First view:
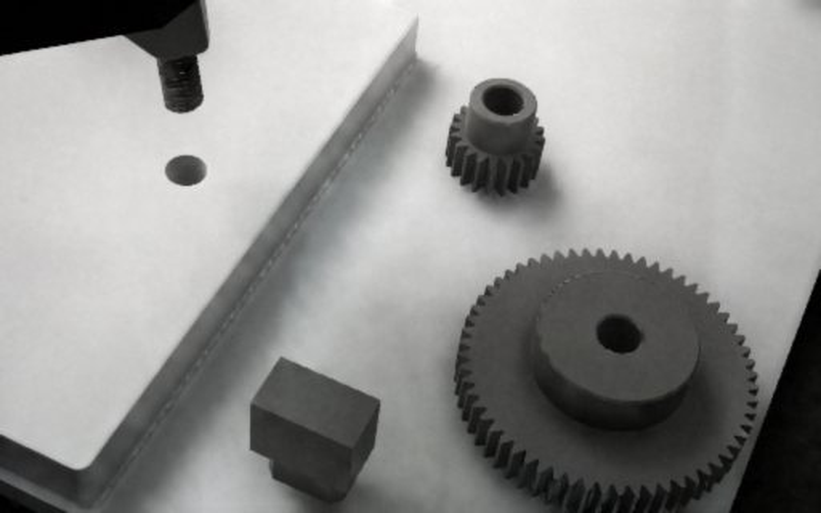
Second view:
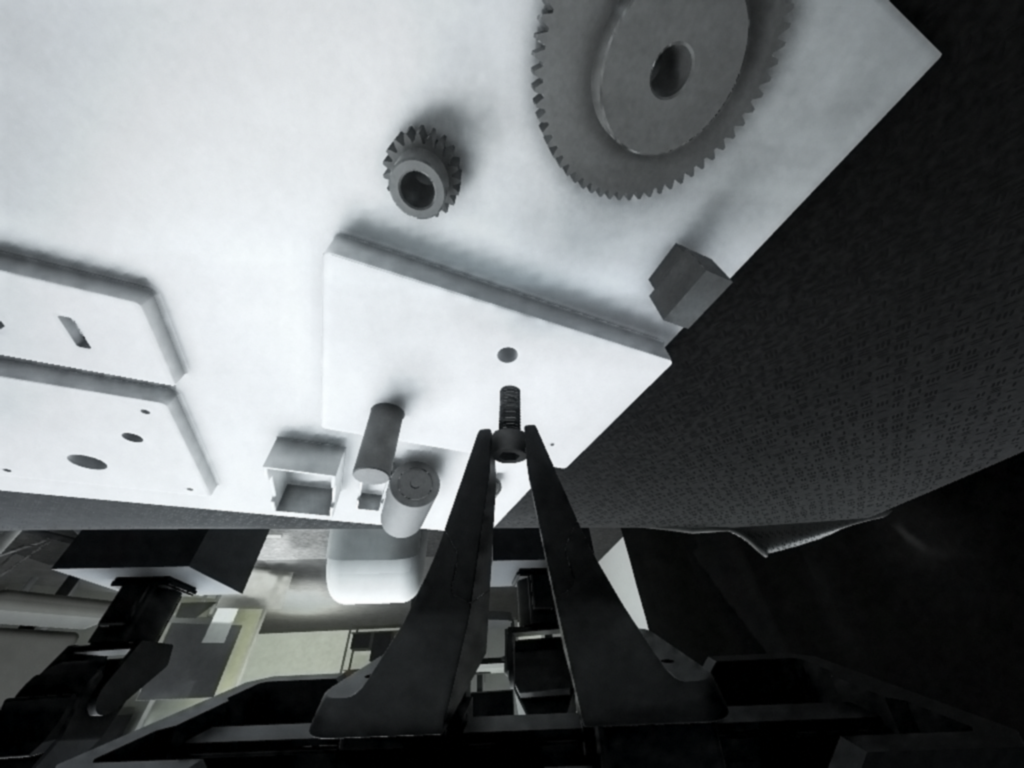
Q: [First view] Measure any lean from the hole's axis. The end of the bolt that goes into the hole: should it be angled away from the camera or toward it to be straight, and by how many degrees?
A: Away from the camera, 4°
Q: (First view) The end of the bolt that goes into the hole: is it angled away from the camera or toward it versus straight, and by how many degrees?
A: Toward the camera, 4°
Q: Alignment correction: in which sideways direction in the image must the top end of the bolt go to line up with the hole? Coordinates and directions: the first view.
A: Right
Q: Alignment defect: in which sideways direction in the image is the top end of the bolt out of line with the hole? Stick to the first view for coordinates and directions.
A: Left
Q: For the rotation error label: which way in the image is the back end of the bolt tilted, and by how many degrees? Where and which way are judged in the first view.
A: Left, 6°
